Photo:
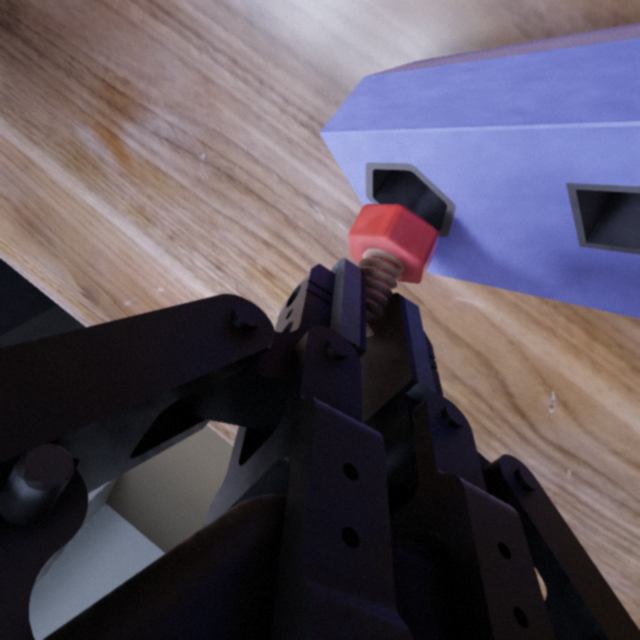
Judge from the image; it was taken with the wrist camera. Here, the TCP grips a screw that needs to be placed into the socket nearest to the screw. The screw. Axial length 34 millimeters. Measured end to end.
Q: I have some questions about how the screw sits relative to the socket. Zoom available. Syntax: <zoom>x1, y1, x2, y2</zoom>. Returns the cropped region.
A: <zoom>320, 130, 520, 330</zoom>
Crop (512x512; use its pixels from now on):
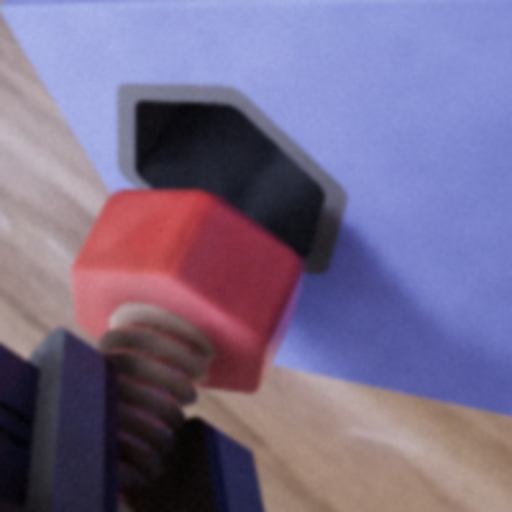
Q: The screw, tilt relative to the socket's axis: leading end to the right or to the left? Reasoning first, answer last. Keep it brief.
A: Leading end at [208, 244]
20 mm back along its center line: [134, 397]
If it were straight, that would be at [112, 384]
The difference has a component of 25.3 px to the right
At about 9.4 px/mm, that's 25.3 / 9.4 = 2.7 mm
Its tail end leans asin(2.7 / 20) = 8° that way, so its leading end points to the left
=> left
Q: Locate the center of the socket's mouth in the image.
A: [224, 181]
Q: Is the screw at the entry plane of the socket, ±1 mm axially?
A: no
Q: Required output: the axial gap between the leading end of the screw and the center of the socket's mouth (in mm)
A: 7.7 mm
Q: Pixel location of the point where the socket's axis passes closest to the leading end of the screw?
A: [188, 232]
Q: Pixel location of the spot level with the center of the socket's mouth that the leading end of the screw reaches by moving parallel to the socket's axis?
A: [244, 193]
